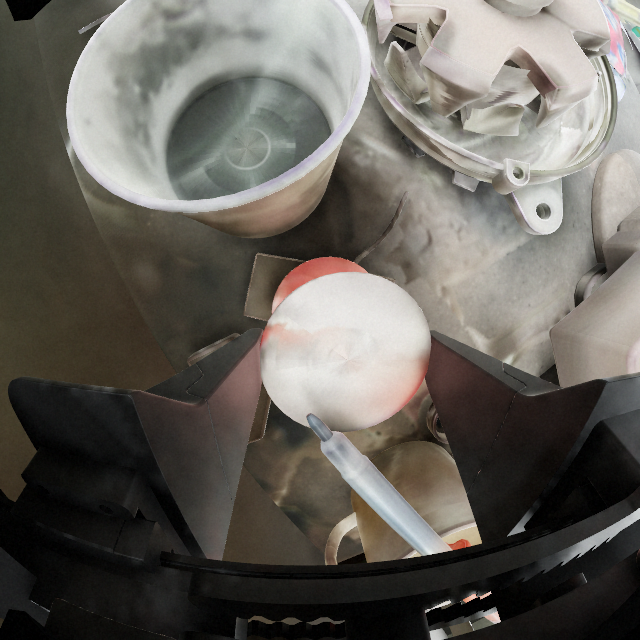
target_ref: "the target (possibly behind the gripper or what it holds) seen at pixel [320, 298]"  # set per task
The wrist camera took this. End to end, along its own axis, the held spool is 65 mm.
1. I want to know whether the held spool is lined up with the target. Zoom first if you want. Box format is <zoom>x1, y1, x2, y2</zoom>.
<zoom>180, 180, 460, 460</zoom>
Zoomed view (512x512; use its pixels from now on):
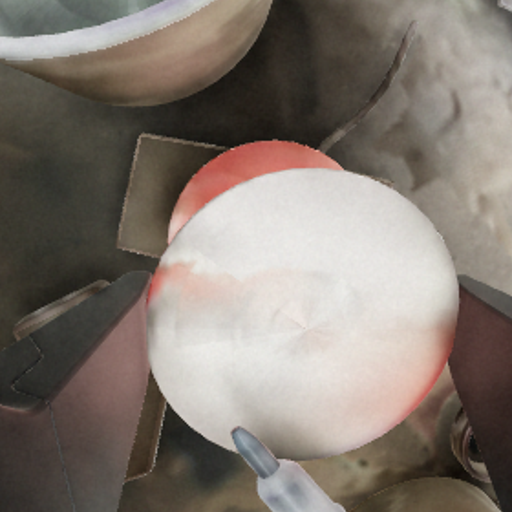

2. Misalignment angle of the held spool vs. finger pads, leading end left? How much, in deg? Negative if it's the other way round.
1.3

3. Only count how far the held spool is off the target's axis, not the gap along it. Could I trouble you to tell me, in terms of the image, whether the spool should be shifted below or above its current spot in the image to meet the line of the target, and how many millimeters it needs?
Above, 5.9 mm

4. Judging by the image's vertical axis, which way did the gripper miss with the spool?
Down

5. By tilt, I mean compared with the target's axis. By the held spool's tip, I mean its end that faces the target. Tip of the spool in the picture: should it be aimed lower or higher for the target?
lower

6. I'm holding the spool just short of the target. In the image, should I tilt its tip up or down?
Down

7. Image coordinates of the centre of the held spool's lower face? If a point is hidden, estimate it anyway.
[269, 240]

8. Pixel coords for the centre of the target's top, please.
[256, 216]

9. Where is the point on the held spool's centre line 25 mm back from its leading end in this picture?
[278, 265]

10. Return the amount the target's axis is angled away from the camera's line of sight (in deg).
7.5

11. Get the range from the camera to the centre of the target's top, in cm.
17.1 cm

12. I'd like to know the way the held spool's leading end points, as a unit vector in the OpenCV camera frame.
[-0.06, -0.26, 0.96]

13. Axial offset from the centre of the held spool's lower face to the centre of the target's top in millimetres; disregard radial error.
Hard to tell when looking along the axis: about 0 to 18 mm. A look from the side would settle it.

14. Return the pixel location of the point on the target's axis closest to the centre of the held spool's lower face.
[258, 219]

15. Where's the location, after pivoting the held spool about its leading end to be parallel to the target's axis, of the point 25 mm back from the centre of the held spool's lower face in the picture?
[280, 255]

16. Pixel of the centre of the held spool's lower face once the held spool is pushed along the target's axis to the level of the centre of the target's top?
[267, 236]

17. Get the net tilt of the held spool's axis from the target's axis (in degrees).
5.4
